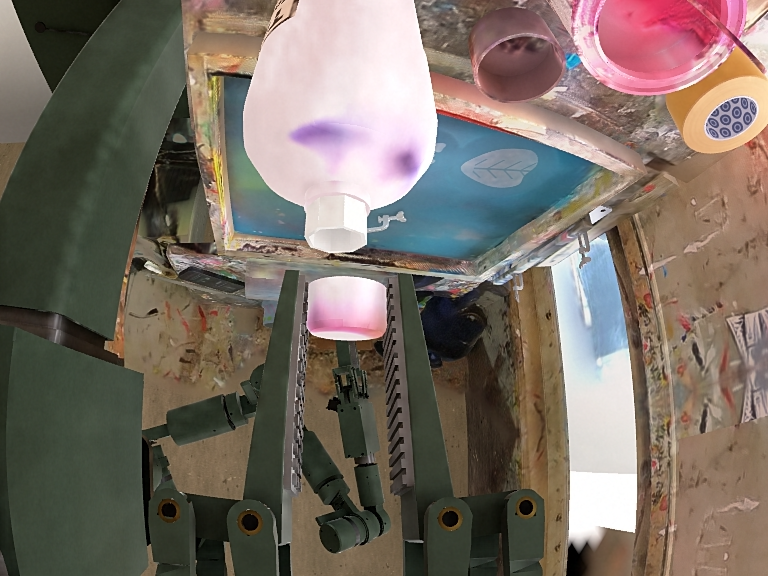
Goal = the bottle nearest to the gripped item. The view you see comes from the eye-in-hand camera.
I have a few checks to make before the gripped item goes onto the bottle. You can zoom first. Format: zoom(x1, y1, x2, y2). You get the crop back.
zoom(210, 150, 400, 340)
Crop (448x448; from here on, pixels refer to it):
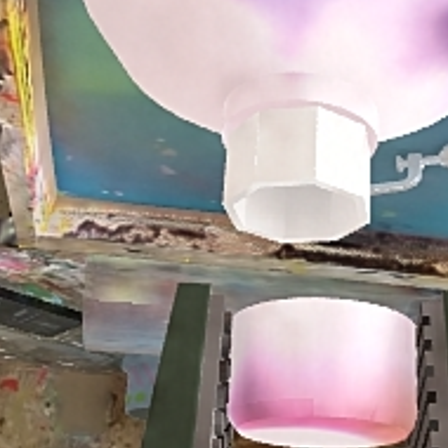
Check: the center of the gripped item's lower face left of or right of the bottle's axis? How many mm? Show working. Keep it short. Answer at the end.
Leading end at [323, 329], bottle at [297, 213]
Gap along the axis ≈ 16.7 mm
Pushed straight on, it lands at [325, 226]
Its miss has a component of 29.0 px right
Scale that way ≈ 6.56 px/mm
Offset = 29.0 / 6.56 = 4.4 mm
So: Right, 4.4 mm
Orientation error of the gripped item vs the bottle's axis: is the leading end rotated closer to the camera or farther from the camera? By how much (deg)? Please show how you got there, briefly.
If it were straight, the gripped item would be seen about 72° from end-on
It's seen about 72° from end-on
Its back end leans 72 - 72 = 0°
So: 0 deg
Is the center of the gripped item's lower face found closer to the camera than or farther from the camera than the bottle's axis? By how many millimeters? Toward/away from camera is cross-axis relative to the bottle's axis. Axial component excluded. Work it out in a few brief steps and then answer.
Leading end at [323, 329], bottle at [297, 213]
Gap along the axis ≈ 16.7 mm
Pushed straight on, it lands at [325, 226]
Its miss has a component of 12.4 px farther from the camera
Scale that way ≈ 2.8 px/mm
Offset = 12.4 / 2.8 = 4.4 mm
So: Farther, 4.4 mm
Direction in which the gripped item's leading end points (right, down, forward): [-0.01, -0.95, 0.32]
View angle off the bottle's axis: 64 deg
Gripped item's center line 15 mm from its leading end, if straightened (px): [322, 428]
